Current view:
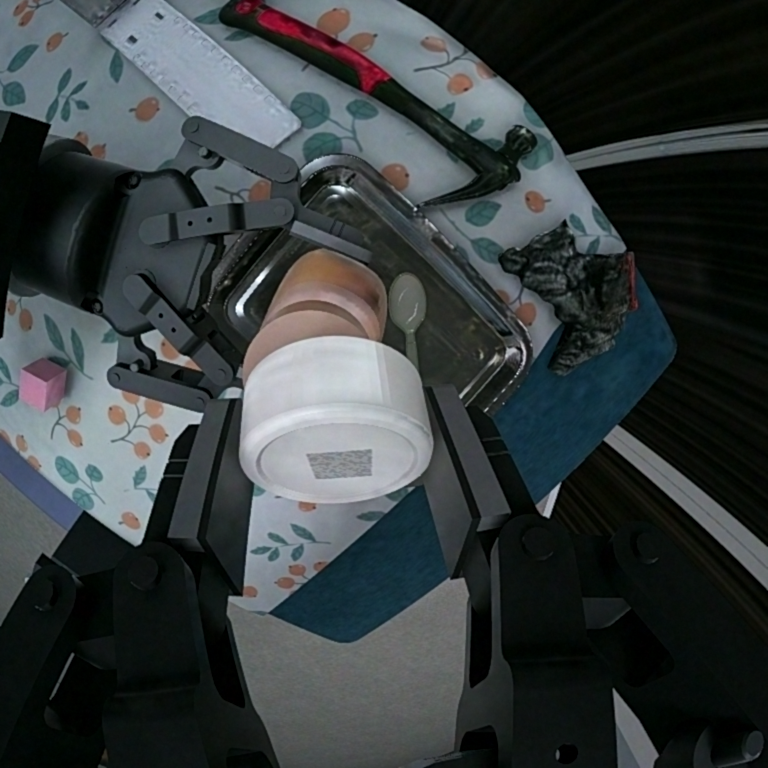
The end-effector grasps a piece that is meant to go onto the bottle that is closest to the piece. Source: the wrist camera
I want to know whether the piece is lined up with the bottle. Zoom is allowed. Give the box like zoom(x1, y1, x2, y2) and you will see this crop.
zoom(220, 200, 560, 540)
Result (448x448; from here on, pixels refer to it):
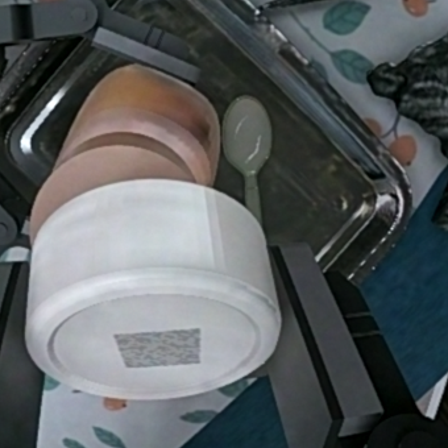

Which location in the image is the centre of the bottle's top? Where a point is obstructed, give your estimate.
(120,237)

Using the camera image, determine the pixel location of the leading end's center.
(149,262)

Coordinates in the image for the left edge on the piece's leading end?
(33,262)

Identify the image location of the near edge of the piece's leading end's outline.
(161,177)

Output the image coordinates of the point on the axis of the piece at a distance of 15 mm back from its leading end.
(154,337)

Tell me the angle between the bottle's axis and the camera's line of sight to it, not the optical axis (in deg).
20.0°

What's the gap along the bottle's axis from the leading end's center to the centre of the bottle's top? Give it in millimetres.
13 mm

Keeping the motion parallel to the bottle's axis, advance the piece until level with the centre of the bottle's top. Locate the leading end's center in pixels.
(148,238)

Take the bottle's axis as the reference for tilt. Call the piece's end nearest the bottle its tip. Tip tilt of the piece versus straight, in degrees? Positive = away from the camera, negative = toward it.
-29.9°

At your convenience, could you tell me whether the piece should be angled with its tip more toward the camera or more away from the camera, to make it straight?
Away
